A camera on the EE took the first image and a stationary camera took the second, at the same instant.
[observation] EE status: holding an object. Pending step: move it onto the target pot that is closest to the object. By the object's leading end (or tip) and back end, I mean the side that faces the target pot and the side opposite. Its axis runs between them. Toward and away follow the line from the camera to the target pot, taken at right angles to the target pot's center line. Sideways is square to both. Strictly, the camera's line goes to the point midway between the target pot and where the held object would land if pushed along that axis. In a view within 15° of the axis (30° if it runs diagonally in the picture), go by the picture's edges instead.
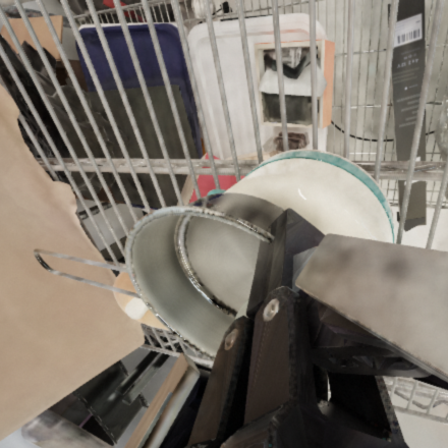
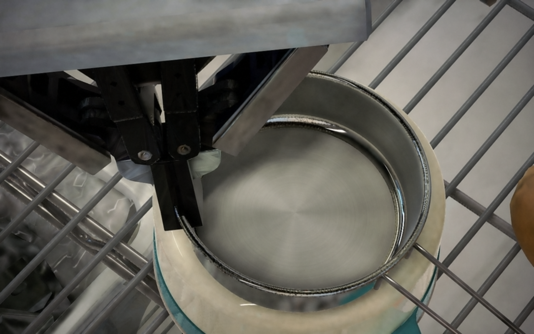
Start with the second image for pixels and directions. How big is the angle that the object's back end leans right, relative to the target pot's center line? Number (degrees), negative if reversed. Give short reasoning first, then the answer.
Leading end at (295, 214)
20 mm back along its center line: (299, 188)
If it were straight, that would be at (296, 189)
The difference has a component of 2.6 px right
At about 2.62 px/mm, that's 2.6 / 2.62 = 1.0 mm
Its back end leans asin(1.0 / 20) = 3° that way, so its leading end points left
=> 3
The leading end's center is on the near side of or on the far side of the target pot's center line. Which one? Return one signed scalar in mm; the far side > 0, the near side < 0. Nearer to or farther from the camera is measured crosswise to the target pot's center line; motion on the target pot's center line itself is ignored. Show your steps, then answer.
The second image: leading end at (295, 214), target pot at (300, 185)
The first image: leading end at (254, 269), target pot at (285, 281)
Let g be the gap along the axis, d the offset away from the second image's camera, and s the offset to the right in the second image
s ≈ -1.3 mm
In the second image it looks -11.5 mm out along the axis: 0.49 g + 0.87 d = -11.5
In the first image it looks 1.6 mm out along the axis: 0.71 g + 0.36 d + 0.61 s = 1.6
Solving: g = 14.1 mm, d = -21.2 mm
=> -21.2
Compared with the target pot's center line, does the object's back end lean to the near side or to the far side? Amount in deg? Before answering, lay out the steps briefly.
If it were straight, the object would be seen about 28° from end-on
It's seen about 29° from end-on
Its back end leans 29 - 28 = 1° to the far side, so its leading end points to the near side
=> Far side, 1°
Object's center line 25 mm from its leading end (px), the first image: (230, 305)
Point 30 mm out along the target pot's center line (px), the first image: (266, 320)
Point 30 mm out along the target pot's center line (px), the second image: (302, 148)
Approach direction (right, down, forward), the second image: [-0.01, 0.49, 0.87]
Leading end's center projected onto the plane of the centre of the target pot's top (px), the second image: (294, 230)
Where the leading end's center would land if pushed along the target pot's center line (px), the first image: (264, 254)
